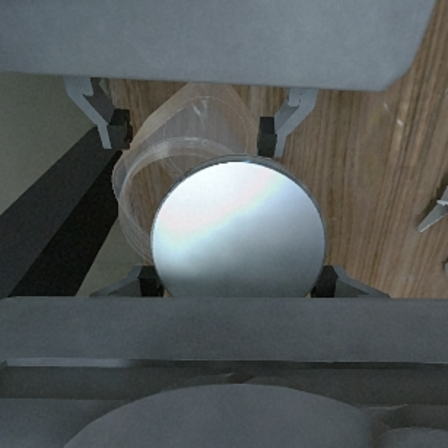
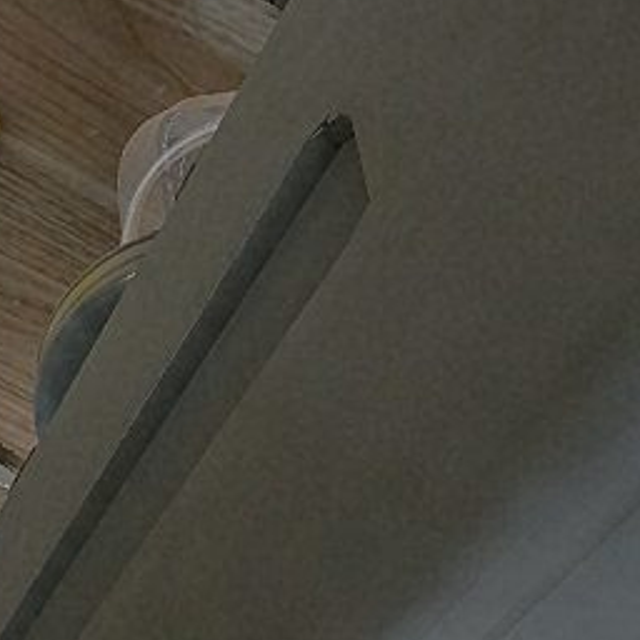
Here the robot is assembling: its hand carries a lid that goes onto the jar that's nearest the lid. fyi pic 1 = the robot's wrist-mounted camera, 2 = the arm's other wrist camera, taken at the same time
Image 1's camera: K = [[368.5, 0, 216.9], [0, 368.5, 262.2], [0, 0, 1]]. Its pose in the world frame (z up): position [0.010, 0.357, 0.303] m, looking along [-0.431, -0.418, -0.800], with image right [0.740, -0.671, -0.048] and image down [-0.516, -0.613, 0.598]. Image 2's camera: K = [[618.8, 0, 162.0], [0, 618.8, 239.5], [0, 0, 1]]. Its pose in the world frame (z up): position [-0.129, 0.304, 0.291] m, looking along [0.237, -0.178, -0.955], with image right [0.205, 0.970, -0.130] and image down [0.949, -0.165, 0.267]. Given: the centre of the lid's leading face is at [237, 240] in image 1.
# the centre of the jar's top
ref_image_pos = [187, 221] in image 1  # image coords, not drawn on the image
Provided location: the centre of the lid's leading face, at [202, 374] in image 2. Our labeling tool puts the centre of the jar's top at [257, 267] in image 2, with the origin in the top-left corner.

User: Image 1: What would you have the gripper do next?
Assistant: Tilt the lid's tail end 13° away from the camera, pivoting on its leading end. Shift the lid 26.8 mm left and 3.3 mm away from the camera. Then guide it straight on.
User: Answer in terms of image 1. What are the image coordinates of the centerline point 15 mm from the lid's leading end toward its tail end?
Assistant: [237, 251]
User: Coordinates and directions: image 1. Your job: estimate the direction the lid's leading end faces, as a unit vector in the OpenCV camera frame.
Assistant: [0.05, -0.40, 0.92]
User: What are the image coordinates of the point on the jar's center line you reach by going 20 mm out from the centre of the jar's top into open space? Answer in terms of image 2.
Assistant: [258, 293]
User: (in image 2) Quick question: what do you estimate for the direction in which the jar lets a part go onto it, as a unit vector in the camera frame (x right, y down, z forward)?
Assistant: [0.13, -0.27, 0.95]
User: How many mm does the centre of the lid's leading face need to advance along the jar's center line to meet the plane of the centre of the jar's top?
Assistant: 18.2 mm
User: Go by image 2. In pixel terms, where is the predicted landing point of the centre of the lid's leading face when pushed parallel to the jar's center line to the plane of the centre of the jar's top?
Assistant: [206, 344]
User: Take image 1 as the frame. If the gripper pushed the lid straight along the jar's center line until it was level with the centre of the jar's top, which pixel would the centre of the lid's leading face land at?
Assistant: [237, 221]
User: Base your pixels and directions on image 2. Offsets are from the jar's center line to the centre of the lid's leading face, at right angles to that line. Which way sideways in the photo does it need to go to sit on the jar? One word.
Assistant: right
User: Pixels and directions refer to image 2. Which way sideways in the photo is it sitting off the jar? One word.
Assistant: left
